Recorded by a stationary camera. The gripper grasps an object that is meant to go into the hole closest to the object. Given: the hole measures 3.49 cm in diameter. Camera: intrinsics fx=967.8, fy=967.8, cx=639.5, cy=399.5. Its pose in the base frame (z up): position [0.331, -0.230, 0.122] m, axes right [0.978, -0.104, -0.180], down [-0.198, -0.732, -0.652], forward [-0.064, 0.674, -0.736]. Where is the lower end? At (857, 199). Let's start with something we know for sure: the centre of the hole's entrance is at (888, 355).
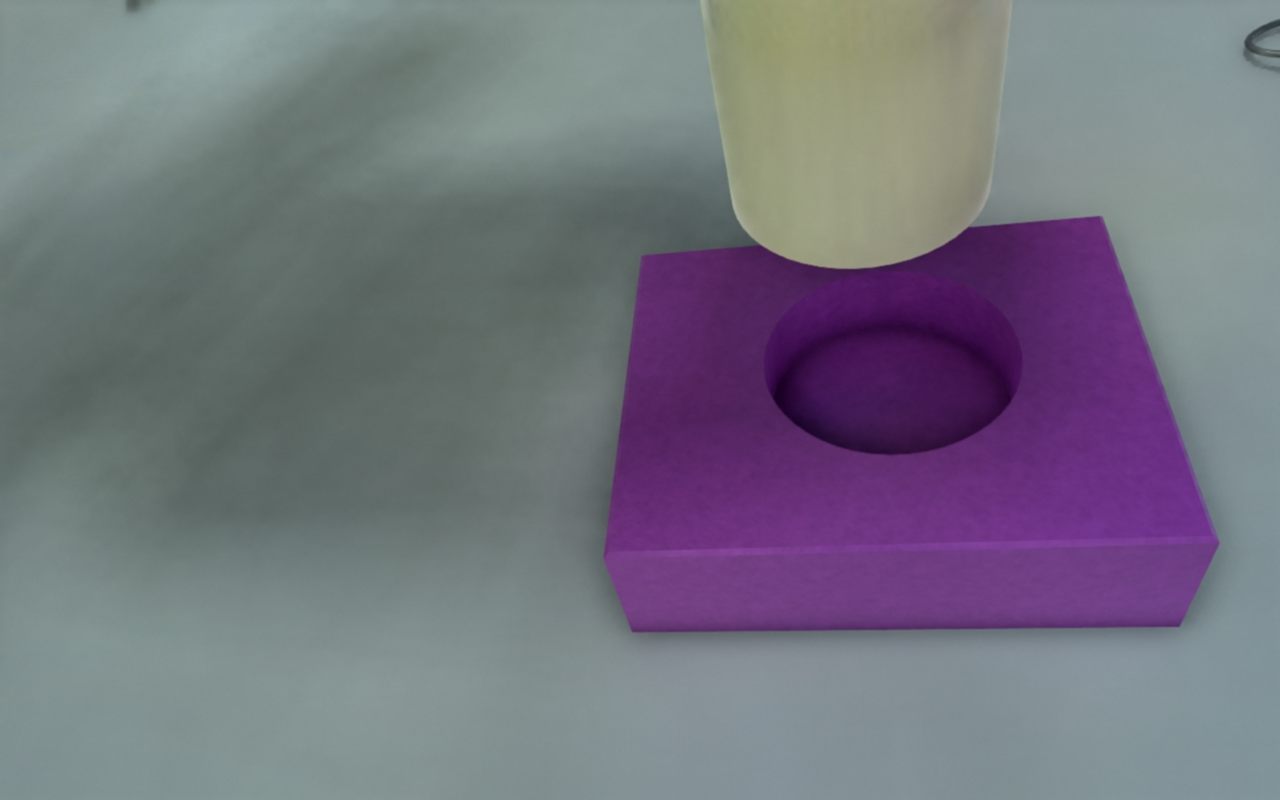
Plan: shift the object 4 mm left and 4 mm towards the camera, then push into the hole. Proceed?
Not yet. That move goes the wrong way. Move the object 4 mm right and 4 mm towards the camera. Then slide it straight in.
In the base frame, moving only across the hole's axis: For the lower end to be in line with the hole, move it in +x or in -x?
+x
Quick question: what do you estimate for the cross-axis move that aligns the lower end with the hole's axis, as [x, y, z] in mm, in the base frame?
[2.8, -4.7, 0.0]
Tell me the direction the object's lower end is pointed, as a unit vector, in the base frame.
[0.00, 0.01, -1.00]
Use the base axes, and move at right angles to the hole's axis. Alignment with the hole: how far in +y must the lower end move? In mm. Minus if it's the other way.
-5
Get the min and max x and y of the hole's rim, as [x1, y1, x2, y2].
[764, 271, 1022, 454]
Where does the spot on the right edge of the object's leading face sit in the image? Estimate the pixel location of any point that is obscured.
(980, 193)
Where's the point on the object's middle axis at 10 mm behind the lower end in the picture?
(856, 130)
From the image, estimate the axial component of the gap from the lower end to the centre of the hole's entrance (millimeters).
24
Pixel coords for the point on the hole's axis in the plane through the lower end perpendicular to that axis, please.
(890, 217)
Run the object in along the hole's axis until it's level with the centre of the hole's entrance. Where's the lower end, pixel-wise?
(859, 336)
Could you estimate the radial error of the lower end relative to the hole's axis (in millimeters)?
6
